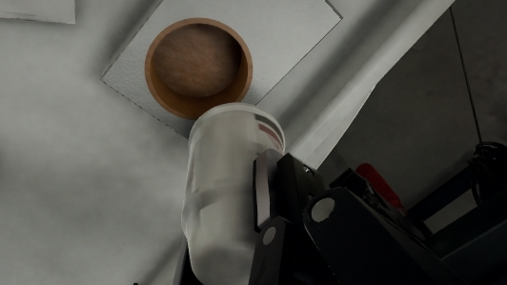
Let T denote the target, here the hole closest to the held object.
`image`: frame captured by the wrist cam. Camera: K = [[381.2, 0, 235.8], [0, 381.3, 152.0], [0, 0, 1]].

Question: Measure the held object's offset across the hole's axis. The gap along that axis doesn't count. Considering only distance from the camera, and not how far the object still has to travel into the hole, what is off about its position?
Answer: It is too far from the camera
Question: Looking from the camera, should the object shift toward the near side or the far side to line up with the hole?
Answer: Near side
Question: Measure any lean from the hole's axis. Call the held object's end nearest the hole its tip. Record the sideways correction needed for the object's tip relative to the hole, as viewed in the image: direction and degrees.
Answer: Left, 7°
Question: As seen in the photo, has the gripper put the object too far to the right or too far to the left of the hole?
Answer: It has put it too far to the right.
